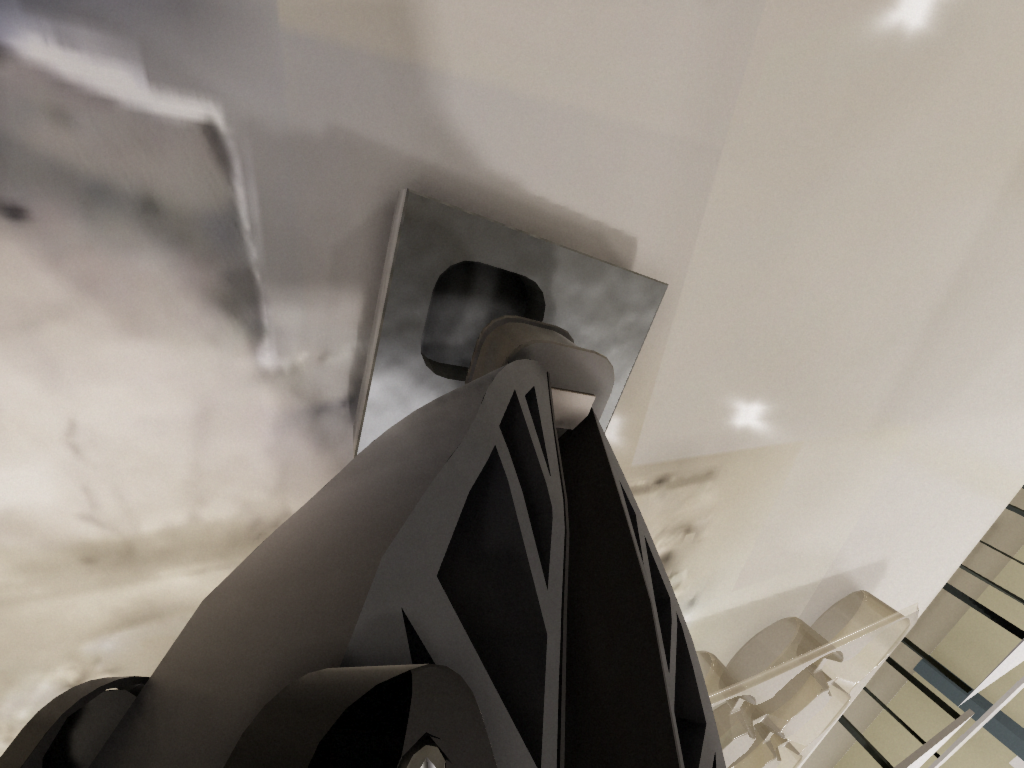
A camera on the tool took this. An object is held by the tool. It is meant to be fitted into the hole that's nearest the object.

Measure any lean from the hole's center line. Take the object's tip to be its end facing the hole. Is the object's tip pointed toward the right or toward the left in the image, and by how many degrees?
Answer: Toward the right, 3°
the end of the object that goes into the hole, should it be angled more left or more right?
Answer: left
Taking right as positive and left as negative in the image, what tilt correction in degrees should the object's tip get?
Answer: -3°
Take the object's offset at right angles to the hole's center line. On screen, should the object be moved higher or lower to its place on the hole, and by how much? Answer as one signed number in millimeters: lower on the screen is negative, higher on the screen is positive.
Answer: +8.6 mm
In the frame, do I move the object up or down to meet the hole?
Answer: up
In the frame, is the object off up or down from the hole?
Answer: down
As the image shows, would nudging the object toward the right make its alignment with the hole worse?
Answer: Yes
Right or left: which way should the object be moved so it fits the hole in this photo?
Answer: left
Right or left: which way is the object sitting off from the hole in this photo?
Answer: right
